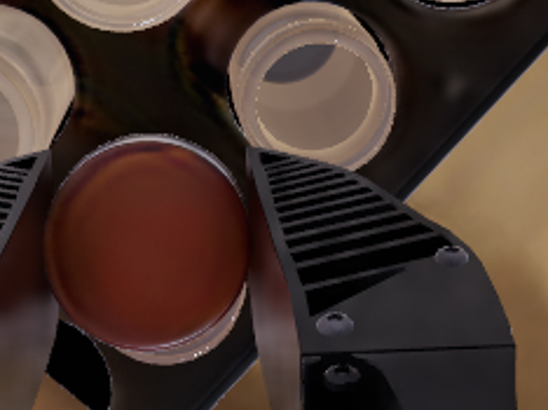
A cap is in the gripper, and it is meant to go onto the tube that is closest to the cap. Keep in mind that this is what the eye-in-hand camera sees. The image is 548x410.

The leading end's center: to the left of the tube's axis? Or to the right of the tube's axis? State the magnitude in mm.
Left, 3.1 mm
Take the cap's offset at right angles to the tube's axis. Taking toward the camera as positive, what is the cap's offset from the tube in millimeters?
13.9 mm
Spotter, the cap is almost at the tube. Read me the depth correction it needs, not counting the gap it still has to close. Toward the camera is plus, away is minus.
-13.9 mm
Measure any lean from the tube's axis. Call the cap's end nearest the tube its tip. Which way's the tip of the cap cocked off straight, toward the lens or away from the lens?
Away
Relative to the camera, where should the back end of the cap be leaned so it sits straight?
Away from the camera
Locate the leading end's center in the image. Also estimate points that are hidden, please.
(149, 234)
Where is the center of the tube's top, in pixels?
(164, 292)
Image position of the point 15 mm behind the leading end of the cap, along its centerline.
(147, 246)
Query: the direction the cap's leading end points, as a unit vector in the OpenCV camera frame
[-0.06, 0.06, 1.00]
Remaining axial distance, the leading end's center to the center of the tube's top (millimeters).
13.6 mm
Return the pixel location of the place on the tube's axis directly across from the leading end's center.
(162, 323)
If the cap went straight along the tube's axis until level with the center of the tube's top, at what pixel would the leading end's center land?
(152, 209)
